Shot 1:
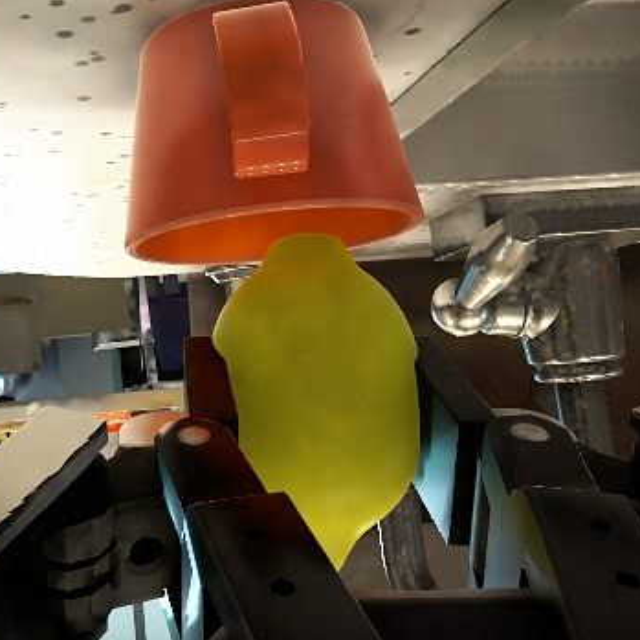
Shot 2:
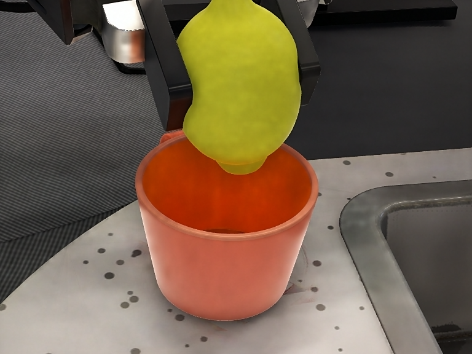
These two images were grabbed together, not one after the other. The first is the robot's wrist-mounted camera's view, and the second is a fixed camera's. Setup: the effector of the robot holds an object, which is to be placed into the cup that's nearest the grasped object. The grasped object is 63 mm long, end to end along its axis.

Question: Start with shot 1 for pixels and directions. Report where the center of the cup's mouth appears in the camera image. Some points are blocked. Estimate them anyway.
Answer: (271, 240)
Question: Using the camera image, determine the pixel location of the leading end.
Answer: (306, 235)
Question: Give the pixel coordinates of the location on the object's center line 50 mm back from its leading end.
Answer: (318, 506)
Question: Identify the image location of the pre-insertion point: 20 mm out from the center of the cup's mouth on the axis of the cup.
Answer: (283, 341)
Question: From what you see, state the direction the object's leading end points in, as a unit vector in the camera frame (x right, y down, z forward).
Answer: [0.01, -0.97, 0.26]
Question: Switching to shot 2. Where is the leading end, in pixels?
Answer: (242, 167)
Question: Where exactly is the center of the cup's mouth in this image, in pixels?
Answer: (227, 178)
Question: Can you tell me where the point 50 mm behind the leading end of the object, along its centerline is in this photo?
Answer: (232, 23)
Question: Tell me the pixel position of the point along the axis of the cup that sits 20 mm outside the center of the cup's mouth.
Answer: (230, 125)
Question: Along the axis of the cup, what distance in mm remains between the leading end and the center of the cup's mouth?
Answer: 0.4 mm
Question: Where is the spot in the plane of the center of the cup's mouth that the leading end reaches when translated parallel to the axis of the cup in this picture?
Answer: (242, 168)
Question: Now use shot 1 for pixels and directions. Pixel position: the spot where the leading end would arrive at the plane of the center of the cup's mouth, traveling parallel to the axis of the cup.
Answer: (306, 233)
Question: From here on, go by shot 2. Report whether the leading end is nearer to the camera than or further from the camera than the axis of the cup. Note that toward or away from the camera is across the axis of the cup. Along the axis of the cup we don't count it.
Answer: Further
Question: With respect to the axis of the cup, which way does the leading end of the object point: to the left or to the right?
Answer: Right
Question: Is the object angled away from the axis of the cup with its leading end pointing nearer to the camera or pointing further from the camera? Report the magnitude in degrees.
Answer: Nearer, 3°
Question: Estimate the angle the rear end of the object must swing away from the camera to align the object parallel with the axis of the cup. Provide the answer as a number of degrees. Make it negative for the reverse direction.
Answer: -3
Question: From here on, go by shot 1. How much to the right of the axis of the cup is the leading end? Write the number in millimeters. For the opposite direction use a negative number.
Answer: 6.8
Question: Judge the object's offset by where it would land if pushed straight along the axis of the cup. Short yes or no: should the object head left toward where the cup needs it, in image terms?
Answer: Yes
